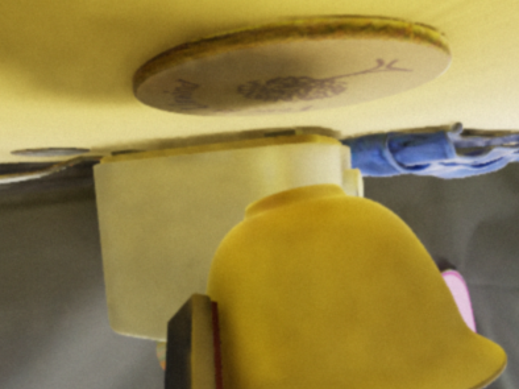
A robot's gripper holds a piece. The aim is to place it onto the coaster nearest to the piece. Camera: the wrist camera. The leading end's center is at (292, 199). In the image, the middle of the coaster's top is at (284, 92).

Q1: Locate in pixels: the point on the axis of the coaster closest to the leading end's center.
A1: (292, 200)
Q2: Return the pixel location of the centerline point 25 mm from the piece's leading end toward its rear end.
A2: (311, 272)
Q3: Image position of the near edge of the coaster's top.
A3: (281, 41)
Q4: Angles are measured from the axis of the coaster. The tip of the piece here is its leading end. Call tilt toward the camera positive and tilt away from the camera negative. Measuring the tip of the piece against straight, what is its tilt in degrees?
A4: -15°
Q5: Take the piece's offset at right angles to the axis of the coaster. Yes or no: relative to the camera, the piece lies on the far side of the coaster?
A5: Yes
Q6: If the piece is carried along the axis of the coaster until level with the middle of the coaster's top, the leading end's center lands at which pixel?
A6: (285, 94)
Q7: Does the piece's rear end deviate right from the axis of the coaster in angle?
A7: Yes
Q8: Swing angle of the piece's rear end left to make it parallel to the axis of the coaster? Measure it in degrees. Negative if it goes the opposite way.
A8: 10
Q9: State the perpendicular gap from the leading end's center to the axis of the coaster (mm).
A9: 3.9
